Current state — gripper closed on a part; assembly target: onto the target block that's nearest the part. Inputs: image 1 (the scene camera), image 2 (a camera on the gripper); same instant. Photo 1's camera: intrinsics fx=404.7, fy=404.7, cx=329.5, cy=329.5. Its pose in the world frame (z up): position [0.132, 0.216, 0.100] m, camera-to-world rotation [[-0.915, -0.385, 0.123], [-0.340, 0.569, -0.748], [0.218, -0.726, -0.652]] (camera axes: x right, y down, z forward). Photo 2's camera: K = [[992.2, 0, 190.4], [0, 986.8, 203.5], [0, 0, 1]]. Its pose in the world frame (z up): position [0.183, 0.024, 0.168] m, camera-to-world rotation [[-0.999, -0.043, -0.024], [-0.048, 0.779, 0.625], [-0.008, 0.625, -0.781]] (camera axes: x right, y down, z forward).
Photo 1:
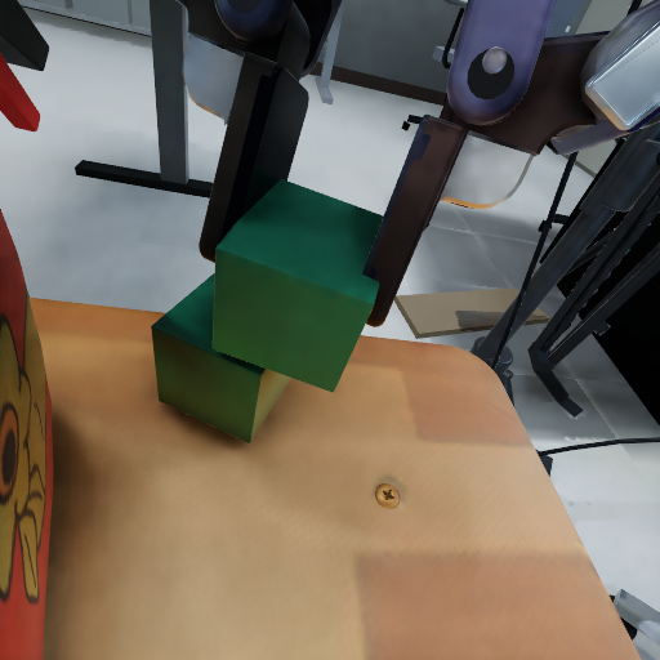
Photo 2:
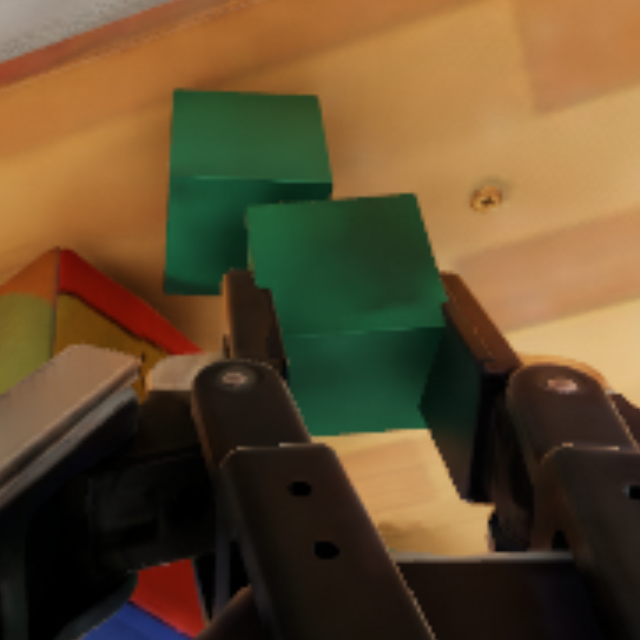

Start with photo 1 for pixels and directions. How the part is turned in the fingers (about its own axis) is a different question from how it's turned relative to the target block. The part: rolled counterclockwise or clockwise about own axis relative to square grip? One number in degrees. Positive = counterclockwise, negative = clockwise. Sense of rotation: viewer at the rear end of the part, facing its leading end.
6
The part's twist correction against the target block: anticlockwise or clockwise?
The twist correction is clockwise.
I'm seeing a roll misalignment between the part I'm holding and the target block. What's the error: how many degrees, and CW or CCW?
7° CCW
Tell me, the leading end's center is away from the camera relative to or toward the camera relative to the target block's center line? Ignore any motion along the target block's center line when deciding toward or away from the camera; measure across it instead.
Toward
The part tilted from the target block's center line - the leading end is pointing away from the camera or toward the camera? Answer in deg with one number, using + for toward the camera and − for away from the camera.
-7
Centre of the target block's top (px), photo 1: [236, 315]
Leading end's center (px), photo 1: [292, 327]
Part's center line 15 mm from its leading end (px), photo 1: [303, 284]
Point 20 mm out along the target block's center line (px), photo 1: [242, 248]
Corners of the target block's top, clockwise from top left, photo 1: [148, 325], [217, 268], [310, 306], [261, 375]
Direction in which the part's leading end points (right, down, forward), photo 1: [-0.23, 0.64, 0.73]
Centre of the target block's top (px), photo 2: [244, 242]
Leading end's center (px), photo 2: [328, 254]
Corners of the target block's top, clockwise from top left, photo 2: [167, 175], [335, 182], [314, 302], [162, 296]
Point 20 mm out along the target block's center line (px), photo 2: [248, 319]
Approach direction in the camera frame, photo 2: [0.01, -0.62, 0.78]
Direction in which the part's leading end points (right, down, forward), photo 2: [-0.04, -0.71, 0.71]
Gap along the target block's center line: 3 mm
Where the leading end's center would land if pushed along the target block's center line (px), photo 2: [326, 243]
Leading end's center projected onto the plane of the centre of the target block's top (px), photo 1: [290, 336]
